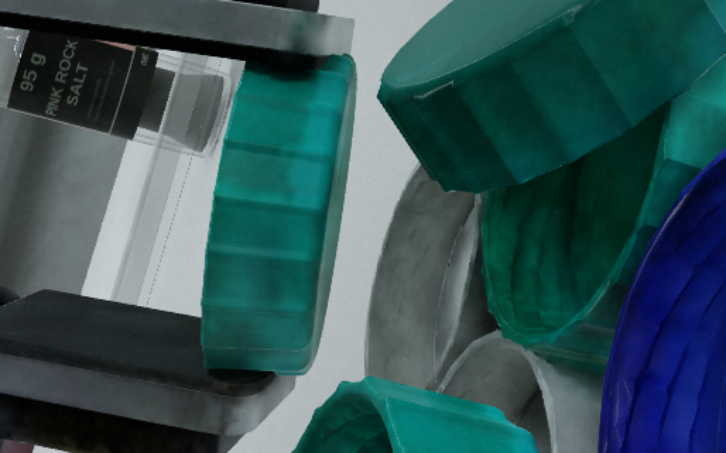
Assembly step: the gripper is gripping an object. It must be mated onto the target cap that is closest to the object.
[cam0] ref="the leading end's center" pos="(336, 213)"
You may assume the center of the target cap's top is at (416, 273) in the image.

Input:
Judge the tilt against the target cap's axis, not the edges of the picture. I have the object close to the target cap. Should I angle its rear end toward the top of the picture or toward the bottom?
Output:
Top
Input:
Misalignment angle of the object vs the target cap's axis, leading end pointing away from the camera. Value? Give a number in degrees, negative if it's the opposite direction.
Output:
-17
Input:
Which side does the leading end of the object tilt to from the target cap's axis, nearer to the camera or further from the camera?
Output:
Nearer
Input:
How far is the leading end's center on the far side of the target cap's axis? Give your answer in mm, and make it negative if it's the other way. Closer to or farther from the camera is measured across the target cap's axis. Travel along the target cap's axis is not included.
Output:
-8.4
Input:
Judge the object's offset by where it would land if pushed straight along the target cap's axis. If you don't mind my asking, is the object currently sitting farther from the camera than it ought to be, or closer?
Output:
closer
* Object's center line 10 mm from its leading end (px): (255, 203)
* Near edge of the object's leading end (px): (326, 214)
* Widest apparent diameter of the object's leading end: 324 px
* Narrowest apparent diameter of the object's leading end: 16 px
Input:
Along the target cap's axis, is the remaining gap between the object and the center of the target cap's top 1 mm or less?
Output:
No
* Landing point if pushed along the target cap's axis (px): (445, 241)
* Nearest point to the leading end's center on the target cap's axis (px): (311, 248)
